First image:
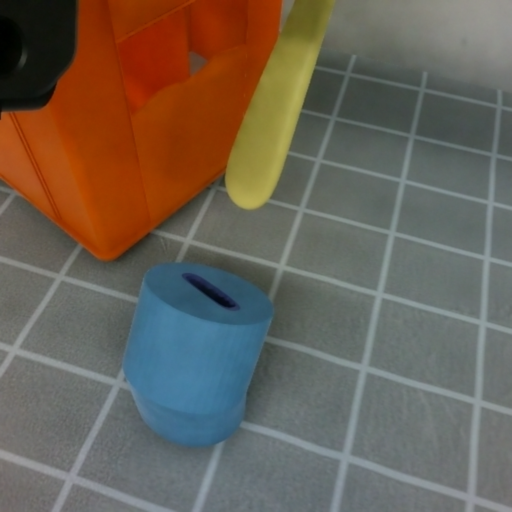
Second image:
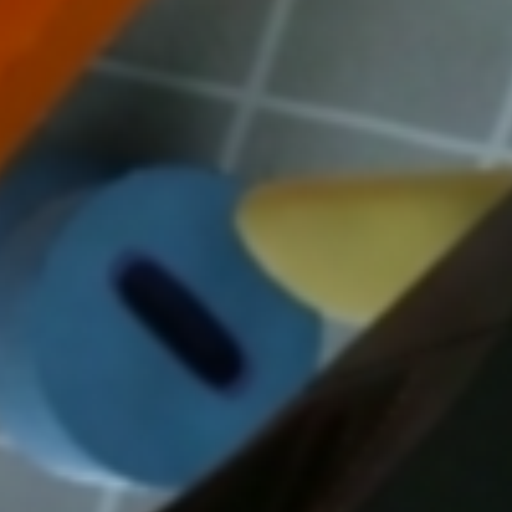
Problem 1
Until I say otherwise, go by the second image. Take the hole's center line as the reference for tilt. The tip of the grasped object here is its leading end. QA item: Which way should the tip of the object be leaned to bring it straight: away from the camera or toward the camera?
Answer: The tip should be leaned 3° away from the camera.
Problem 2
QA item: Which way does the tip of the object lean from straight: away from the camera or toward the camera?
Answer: The tip leans 3° toward the camera.
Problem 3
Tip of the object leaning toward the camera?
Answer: Yes
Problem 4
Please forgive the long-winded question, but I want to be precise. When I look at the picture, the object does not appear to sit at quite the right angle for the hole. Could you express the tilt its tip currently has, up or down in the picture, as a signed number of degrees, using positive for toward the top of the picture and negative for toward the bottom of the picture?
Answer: +2°
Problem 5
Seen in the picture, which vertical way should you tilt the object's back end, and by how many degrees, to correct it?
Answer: Up, 2°
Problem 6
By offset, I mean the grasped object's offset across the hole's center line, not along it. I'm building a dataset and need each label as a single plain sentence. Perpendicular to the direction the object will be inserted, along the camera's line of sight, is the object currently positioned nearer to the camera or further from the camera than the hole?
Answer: It is positioned further from the camera.
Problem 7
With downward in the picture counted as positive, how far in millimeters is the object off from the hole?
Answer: -7 mm
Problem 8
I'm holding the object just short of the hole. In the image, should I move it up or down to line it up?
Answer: down
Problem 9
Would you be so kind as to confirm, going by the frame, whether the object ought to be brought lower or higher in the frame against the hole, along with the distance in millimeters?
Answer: Lower, 7 mm
